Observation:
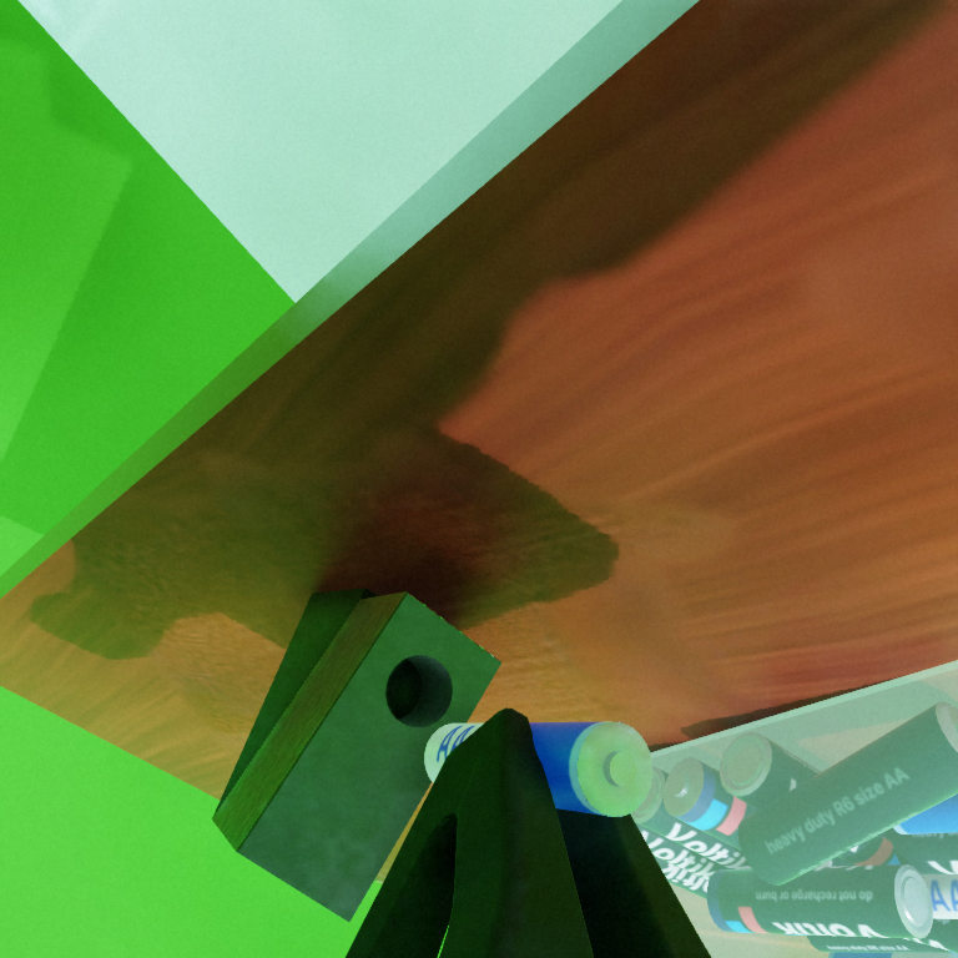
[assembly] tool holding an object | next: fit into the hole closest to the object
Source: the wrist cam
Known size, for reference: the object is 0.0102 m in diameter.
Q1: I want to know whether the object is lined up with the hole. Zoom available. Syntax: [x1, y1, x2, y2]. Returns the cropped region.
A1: [290, 630, 570, 910]
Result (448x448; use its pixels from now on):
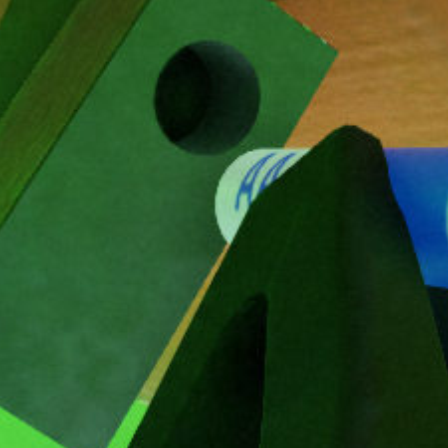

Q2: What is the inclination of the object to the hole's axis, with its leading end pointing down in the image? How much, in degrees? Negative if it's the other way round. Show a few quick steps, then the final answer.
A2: Leading end at (261, 203)
30 mm back along its center line: (420, 214)
If it were straight, that would be at (404, 245)
The difference has a component of 33.7 px up in the image
At about 13.25 px/mm, that's 33.7 / 13.25 = 2.5 mm
Its tail end leans asin(2.5 / 30) = 5° that way, so its leading end points down in the image
Answer: 5

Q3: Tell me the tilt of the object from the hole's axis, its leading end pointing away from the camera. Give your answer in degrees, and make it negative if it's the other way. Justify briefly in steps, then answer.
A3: Leading end at (261, 203)
30 mm back along its center line: (420, 214)
If it were straight, that would be at (404, 245)
The difference has a component of 10.4 px farther from the camera
At about 11.21 px/mm, that's 10.4 / 11.21 = 0.9 mm
Its tail end leans asin(0.9 / 30) = 2° that way, so its leading end points closer to the camera
Answer: -2

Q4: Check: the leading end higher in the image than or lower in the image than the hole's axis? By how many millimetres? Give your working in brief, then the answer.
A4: Leading end at (261, 203), hole at (208, 97)
Gap along the axis ≈ 22.1 mm
Pushed straight in, it lands at (187, 181)
Its miss has a component of 86.1 px down in the image
Scale that way ≈ 9.23 px/mm
Offset = 86.1 / 9.23 = 9.3 mm
Answer: lower, 9.3 mm
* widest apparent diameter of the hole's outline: 117 px
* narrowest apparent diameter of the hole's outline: 106 px
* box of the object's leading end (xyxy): [213, 149, 308, 258]
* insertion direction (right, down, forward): [-0.40, 0.17, 0.90]
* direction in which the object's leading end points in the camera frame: [-0.44, 0.24, 0.86]
